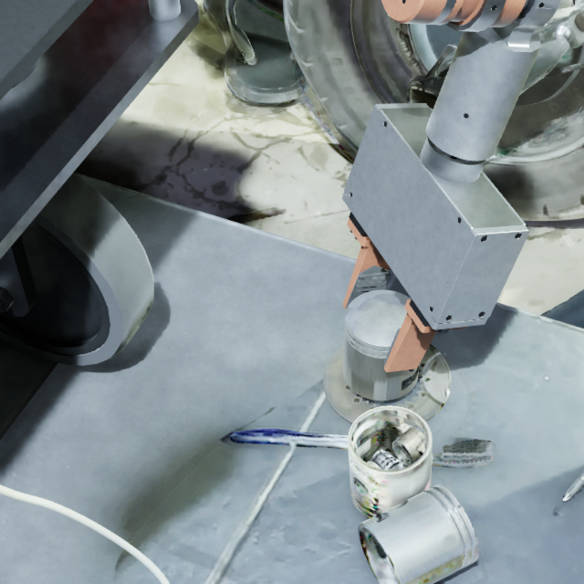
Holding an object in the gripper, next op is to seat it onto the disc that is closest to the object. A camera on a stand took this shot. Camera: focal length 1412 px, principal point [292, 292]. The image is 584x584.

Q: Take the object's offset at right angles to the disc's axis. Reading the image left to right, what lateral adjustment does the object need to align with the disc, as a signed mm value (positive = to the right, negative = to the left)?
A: +4.8 mm
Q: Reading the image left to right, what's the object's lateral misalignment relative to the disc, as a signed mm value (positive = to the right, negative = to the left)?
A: -4.8 mm
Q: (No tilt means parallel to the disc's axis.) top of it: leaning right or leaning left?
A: right
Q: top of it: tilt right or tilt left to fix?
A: left
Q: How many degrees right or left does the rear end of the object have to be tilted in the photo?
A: 3° left.
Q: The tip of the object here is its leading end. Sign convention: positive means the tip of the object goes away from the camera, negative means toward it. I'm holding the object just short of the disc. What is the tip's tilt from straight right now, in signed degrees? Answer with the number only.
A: -2
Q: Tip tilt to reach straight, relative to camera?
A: 2° away from the camera.
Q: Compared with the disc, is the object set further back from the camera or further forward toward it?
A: Further back
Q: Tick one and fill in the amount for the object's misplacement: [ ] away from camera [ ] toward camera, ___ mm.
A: Away from camera, 2.3 mm
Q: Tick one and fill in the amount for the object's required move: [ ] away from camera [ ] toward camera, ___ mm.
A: Toward camera, 2.3 mm
